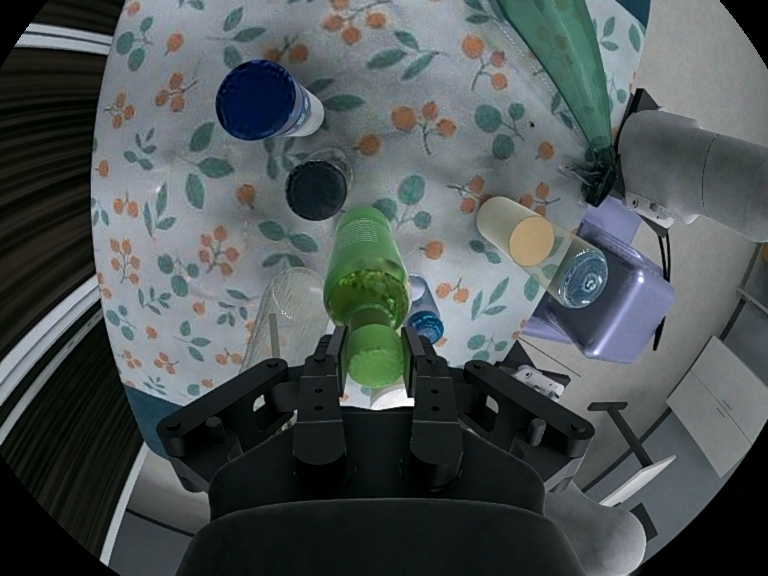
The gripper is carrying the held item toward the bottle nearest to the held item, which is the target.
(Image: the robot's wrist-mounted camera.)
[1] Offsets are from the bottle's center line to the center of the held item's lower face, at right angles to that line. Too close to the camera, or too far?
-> Too close.
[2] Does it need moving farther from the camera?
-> Yes.
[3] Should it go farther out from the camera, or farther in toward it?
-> Farther out from the camera, 4.7 mm.
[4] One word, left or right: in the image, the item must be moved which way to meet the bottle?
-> left
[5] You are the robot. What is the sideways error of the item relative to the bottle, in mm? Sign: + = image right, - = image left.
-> +1.7 mm
